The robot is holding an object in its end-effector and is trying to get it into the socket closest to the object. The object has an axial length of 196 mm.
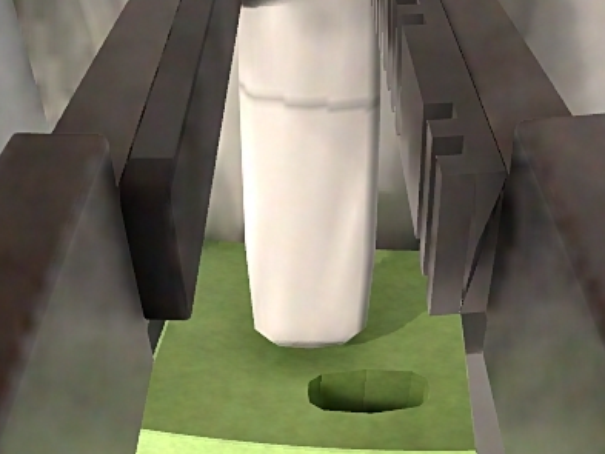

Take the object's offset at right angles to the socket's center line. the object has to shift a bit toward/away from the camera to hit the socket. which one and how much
toward, 10 mm
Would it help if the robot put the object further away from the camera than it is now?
No
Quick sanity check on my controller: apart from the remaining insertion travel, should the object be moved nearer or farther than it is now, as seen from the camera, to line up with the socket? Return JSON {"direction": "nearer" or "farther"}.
{"direction": "nearer"}
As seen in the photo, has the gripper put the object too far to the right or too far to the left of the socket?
It has put it too far to the left.
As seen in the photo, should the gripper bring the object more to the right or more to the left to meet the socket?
It should bring it more to the right.
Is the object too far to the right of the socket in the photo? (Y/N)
N
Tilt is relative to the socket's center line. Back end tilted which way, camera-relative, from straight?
Toward the camera.
